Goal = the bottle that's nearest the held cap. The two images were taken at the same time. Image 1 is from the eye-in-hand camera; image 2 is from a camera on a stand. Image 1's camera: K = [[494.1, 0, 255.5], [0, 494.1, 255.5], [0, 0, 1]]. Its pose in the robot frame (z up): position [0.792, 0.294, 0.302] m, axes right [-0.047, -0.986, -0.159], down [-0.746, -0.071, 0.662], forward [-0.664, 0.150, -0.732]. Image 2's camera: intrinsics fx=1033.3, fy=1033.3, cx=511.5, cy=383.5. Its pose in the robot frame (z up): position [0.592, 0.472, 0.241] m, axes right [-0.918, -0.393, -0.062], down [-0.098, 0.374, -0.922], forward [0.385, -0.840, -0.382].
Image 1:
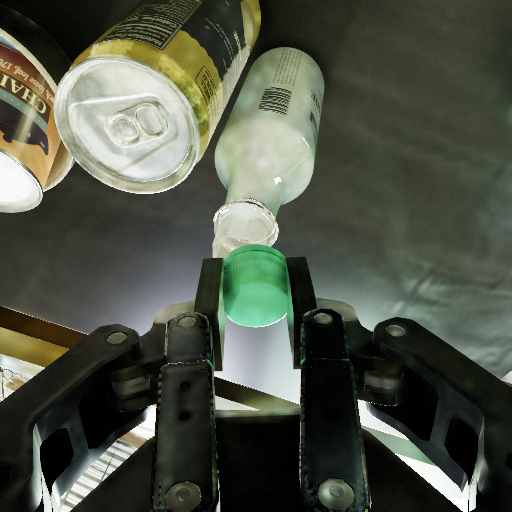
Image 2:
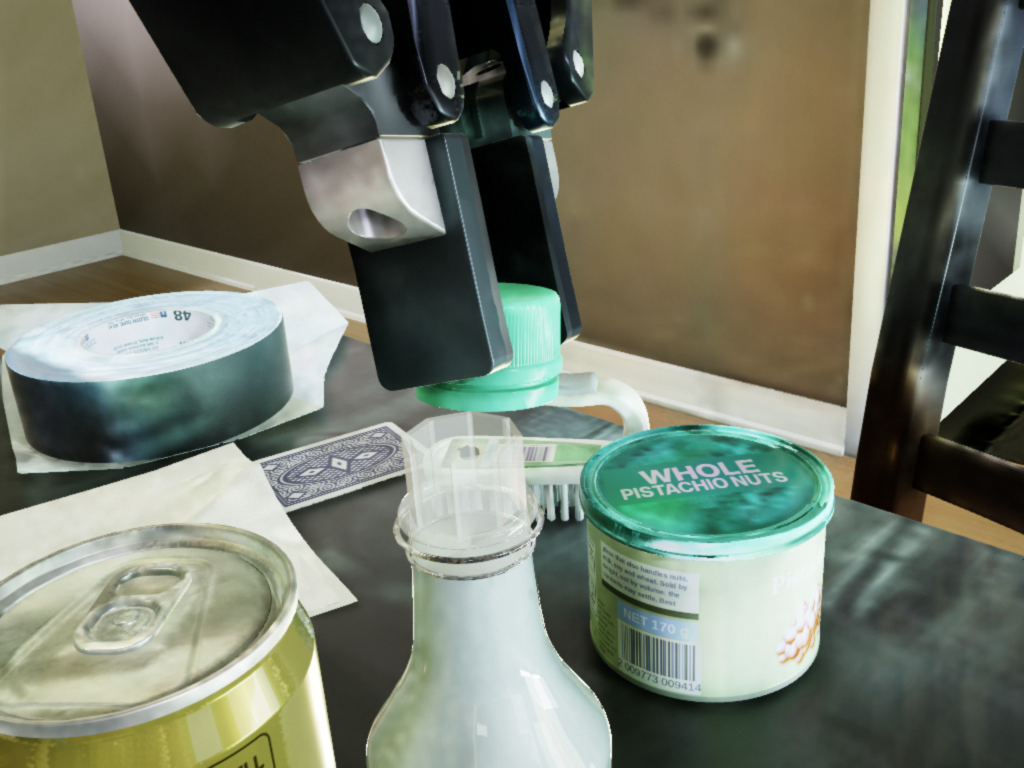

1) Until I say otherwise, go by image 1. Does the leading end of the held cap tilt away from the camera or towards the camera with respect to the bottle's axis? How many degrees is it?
away, 3°
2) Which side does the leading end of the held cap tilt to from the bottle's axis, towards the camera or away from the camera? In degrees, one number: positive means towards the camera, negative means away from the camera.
-3
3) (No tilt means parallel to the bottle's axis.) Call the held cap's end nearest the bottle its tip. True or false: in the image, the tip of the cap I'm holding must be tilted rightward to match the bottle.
True
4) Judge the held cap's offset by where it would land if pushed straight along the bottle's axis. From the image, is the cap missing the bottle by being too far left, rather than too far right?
No
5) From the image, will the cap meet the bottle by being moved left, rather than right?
Yes
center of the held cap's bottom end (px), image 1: [255, 269]
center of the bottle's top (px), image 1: [237, 255]
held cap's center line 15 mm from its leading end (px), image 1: [255, 298]
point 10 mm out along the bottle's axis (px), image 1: [232, 273]
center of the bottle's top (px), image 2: [461, 435]
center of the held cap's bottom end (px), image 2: [487, 394]
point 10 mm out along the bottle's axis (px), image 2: [456, 382]
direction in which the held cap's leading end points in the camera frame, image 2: [0.00, 0.97, 0.23]
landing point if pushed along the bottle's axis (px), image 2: [489, 419]
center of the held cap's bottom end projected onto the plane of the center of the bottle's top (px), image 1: [257, 260]
